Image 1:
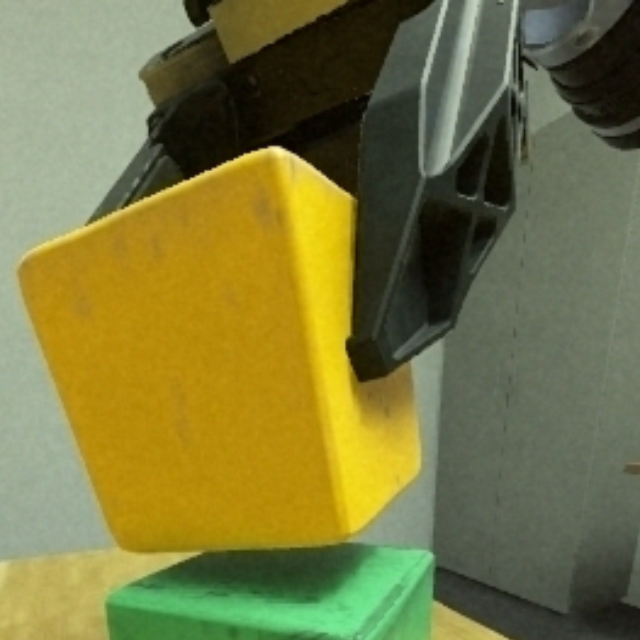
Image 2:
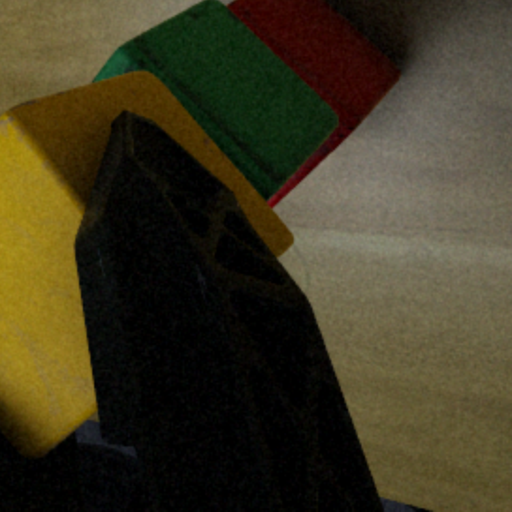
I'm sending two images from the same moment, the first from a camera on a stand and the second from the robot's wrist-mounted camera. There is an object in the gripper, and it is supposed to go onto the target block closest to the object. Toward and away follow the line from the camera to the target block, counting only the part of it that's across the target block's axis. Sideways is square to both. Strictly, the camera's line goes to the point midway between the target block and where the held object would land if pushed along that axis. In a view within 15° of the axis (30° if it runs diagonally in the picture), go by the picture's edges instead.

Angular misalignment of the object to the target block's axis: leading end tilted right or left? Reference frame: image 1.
Right
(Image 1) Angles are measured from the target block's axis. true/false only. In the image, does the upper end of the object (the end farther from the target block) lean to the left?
true
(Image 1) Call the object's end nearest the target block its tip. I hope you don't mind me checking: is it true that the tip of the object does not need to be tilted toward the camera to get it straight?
No
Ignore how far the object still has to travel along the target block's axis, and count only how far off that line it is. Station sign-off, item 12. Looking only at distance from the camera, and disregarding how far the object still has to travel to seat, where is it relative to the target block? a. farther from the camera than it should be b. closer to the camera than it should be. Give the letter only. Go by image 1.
a
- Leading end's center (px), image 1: (285, 511)
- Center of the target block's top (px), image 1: (289, 567)
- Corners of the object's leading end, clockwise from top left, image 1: (113, 558), (248, 491), (425, 473), (351, 548)
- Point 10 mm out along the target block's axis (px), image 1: (286, 506)
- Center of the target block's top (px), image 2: (137, 181)
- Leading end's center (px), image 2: (155, 214)
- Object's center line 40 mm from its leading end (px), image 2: (15, 293)
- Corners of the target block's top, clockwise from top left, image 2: (116, 43), (271, 199), (157, 307), (27, 166)
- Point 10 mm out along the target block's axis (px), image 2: (109, 203)
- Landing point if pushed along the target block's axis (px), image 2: (175, 196)
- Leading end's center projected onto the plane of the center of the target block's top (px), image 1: (286, 553)
